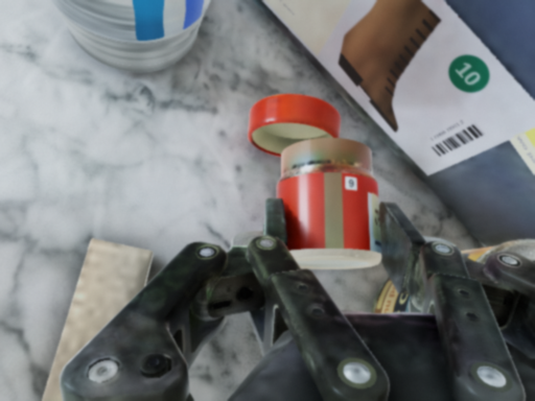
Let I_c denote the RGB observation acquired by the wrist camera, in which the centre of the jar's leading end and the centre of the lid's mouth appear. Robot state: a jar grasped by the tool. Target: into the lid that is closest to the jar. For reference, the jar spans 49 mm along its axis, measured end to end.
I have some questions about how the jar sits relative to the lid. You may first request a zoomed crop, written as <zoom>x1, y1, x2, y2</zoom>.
<zoom>200, 20, 480, 300</zoom>
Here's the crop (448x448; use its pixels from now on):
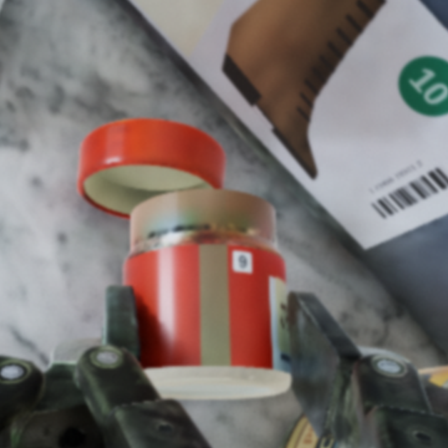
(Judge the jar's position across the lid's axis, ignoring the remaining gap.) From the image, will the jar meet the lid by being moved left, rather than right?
Yes
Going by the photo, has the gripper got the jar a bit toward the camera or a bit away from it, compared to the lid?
A bit toward the camera, 6.1 mm.
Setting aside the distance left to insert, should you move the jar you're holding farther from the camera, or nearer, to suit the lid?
Farther
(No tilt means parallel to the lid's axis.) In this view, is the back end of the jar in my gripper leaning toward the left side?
No
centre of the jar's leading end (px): (201, 217)
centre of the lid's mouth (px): (149, 195)
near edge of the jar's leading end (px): (207, 188)
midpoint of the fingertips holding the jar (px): (203, 316)
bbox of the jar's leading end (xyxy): [130, 188, 275, 240]
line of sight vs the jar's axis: 69°
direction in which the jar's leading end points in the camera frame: [0.02, -0.97, 0.25]
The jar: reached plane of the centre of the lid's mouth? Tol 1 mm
no
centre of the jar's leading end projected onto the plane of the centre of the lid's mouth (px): (203, 190)
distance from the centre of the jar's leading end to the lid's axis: 16.7 mm
